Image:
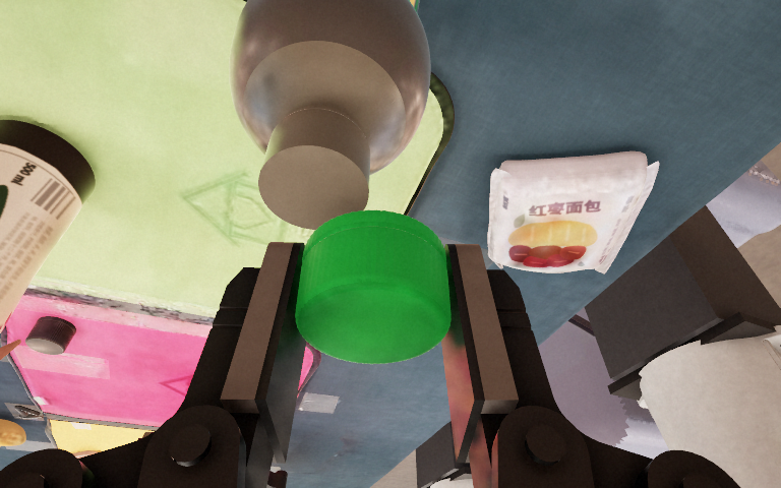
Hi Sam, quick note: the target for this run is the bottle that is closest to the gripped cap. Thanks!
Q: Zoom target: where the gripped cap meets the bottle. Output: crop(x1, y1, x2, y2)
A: crop(140, 0, 510, 370)
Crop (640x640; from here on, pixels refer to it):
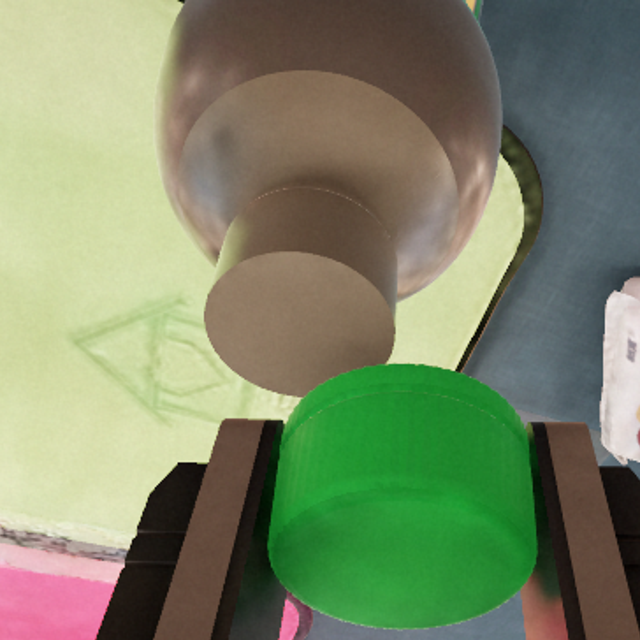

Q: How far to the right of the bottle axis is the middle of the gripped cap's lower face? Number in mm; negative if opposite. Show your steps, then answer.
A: Leading end at [405, 449], bottle at [300, 331]
Gap along the axis ≈ 16.9 mm
Pushed straight on, it lands at [407, 357]
Its miss has a component of 108.8 px right
Scale that way ≈ 7.31 px/mm
Offset = 108.8 / 7.31 = 14.9 mm
=> 14.9

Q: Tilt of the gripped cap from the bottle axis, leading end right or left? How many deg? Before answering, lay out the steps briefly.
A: Leading end at [405, 449]
10 mm back along its center line: [404, 514]
If it were straight, that would be at [404, 514]
The difference has a component of 0.4 px left
At about 8.56 px/mm, that's 0.4 / 8.56 = 0.0 mm
Its rear end leans asin(0.0 / 10) = 0° that way
=> 0°

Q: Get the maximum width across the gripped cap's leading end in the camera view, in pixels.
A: 246 px

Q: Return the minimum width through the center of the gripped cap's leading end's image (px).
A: 160 px

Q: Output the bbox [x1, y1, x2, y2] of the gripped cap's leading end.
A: [282, 359, 528, 520]

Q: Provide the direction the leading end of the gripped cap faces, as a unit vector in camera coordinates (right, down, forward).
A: [0.00, -0.73, 0.68]

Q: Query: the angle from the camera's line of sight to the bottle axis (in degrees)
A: 41°

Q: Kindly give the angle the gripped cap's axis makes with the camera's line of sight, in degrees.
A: 49°

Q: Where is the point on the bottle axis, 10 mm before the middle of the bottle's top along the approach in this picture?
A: [292, 383]
